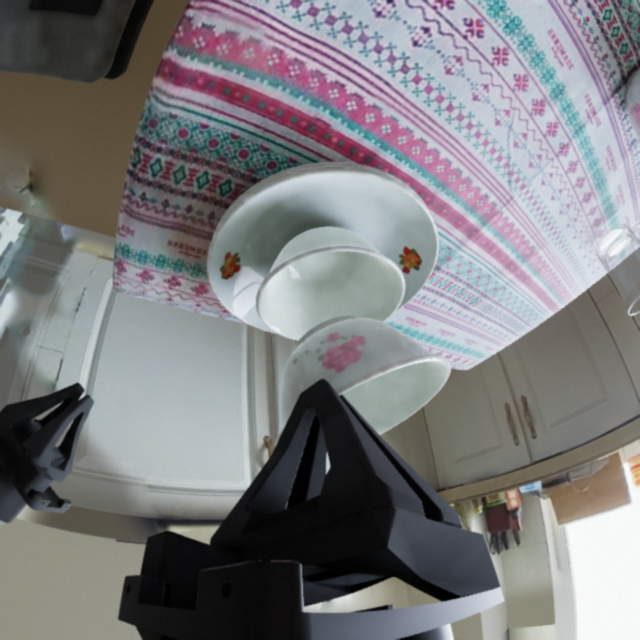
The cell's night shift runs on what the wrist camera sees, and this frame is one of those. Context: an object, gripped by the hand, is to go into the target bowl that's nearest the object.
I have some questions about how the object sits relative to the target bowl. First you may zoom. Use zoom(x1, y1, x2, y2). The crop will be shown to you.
zoom(160, 200, 440, 480)
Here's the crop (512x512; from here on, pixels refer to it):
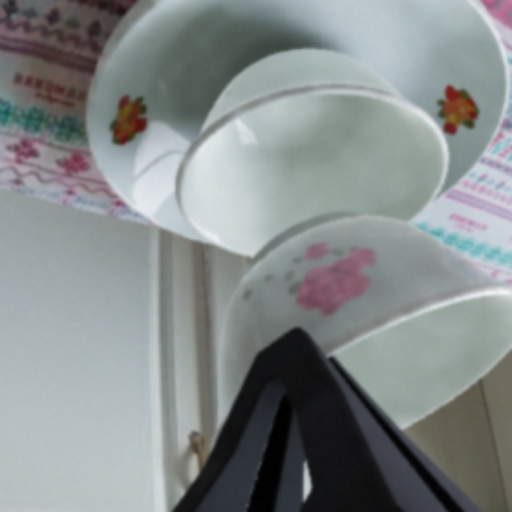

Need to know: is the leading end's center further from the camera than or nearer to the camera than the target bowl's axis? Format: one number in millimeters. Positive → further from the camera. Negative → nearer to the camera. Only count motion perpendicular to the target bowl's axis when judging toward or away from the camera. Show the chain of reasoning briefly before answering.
Leading end at x=313, y=264, target bowl at x=315, y=190
Gap along the axis ≈ 35.7 mm
Pushed straight in, it lands at x=301, y=184
Its miss has a component of 7.9 px nearer to the camera
Scale that way ≈ 1.55 px/mm
Offset = 7.9 / 1.55 = 5.1 mm
Final answer: -5.1

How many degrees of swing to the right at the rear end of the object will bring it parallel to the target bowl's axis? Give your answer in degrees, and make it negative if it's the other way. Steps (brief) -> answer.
Leading end at x=313, y=264
50 mm back along its center line: x=376, y=387
If it were straight, that would be at x=334, y=402
The difference has a component of 43.7 px to the right
At about 3.23 px/mm, that's 43.7 / 3.23 = 13.5 mm
Its rear end leans asin(13.5 / 50) = 16° that way, so its leading end points to the left
Final answer: -16
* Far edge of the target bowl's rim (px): x=325, y=255
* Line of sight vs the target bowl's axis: 53 degrees
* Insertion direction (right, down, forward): [-0.11, -0.82, 0.56]
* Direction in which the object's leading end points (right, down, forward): [-0.37, -0.72, 0.58]
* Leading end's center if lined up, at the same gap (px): x=329, y=269
